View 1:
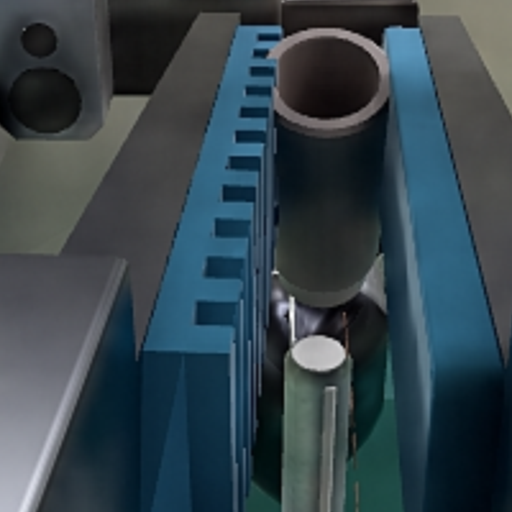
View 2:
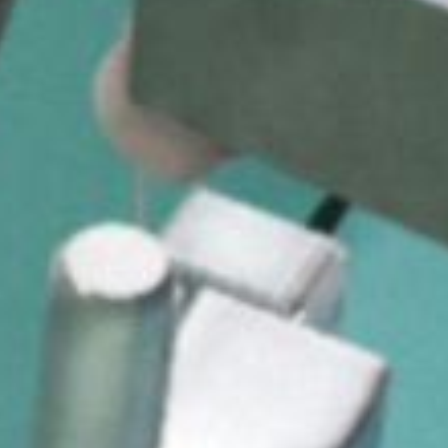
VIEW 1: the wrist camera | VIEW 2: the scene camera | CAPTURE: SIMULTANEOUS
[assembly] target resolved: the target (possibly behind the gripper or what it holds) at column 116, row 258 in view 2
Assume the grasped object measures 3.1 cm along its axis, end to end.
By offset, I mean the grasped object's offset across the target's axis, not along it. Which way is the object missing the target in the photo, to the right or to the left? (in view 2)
It's missing it to the right.

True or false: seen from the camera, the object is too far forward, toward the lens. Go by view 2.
True

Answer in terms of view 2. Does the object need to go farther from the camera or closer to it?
Farther from the camera, by 1 mm.

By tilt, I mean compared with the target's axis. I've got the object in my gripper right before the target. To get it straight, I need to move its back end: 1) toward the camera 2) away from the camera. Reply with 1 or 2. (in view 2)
2

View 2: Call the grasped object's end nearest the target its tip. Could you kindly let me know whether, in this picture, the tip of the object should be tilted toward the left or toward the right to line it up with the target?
The tip should be tilted toward the right.

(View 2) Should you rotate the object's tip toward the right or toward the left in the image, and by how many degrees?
Toward the right, 23.9°
